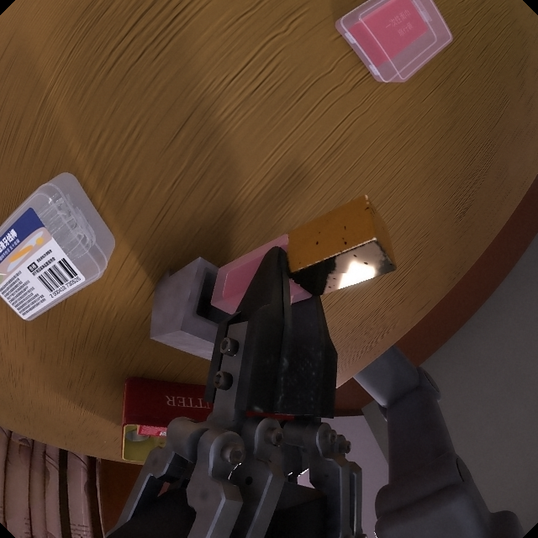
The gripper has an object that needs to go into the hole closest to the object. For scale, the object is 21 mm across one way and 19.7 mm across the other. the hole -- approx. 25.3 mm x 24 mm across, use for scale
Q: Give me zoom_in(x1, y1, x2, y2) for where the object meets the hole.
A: zoom_in(160, 170, 360, 370)
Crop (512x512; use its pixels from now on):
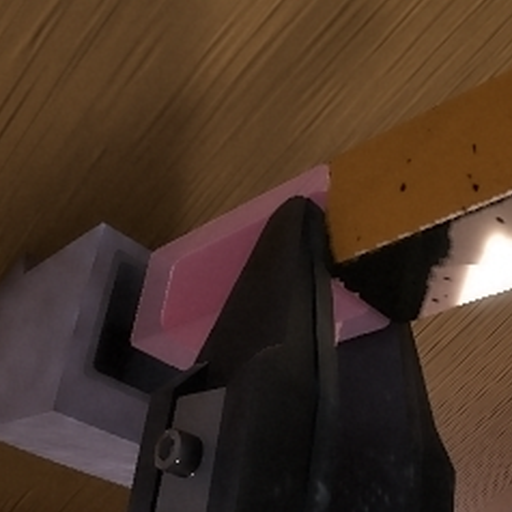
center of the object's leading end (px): [177, 317]
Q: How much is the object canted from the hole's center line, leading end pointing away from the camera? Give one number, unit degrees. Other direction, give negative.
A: -0.9
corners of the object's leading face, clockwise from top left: [149, 251], [220, 293], [205, 383], [126, 345]
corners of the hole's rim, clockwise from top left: [120, 258], [205, 306], [185, 410], [91, 368]
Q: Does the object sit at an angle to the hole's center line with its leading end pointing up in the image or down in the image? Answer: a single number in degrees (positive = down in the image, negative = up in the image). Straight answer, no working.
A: +0.5
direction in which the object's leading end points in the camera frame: [-0.73, 0.32, 0.61]
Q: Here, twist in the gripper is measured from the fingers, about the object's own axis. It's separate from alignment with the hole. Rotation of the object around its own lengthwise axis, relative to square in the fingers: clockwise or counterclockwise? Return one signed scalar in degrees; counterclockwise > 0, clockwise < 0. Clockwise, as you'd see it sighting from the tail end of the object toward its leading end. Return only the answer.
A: +0.3
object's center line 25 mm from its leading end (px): [267, 281]
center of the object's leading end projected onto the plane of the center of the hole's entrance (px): [150, 328]
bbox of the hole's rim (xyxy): [91, 258, 205, 410]
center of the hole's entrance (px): [152, 335]
